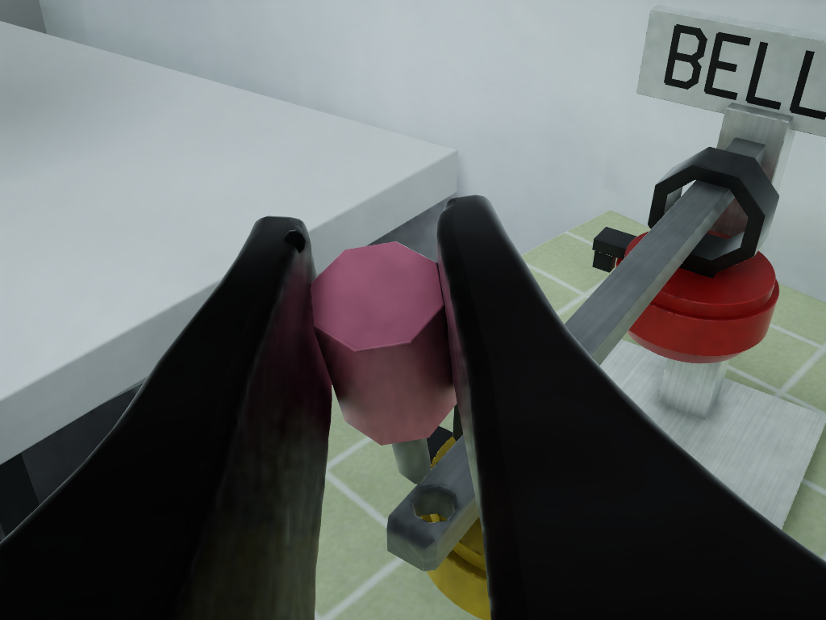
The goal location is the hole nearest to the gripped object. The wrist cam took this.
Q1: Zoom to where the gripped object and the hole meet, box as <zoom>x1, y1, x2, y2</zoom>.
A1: <zoom>300, 280, 550, 530</zoom>
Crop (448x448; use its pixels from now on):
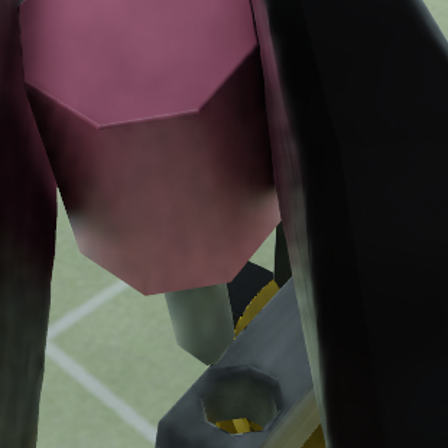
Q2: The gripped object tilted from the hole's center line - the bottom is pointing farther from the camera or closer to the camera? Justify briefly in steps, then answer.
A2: If it were straight, the gripped object would be seen about 43° from end-on
It's seen about 26° from end-on
Its tail end leans 43 - 26 = 17° closer to the camera, so its bottom points farther from the camera
Final answer: Farther
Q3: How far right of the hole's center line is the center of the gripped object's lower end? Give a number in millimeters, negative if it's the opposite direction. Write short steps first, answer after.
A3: Bottom at (210, 354), hole at (239, 399)
Gap along the axis ≈ 2.2 mm
Pushed straight in, it lands at (210, 372)
Its miss has a component of 30.2 px left
Scale that way ≈ 11.31 px/mm
Offset = 30.2 / 11.31 = 2.7 mm
Final answer: -2.7
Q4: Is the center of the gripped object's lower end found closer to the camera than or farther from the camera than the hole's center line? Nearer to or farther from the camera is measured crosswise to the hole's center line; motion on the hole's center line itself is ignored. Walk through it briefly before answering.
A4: Bottom at (210, 354), hole at (239, 399)
Gap along the axis ≈ 2.2 mm
Pushed straight in, it lands at (210, 372)
Its miss has a component of 26.2 px farther from the camera
Scale that way ≈ 8.56 px/mm
Offset = 26.2 / 8.56 = 3.1 mm
Final answer: Farther
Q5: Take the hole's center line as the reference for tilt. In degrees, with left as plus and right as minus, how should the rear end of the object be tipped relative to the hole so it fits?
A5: -6°
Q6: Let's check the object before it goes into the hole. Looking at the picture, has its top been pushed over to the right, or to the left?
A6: Left
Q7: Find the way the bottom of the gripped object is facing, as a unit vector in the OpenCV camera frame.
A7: [0.10, 0.60, 0.80]
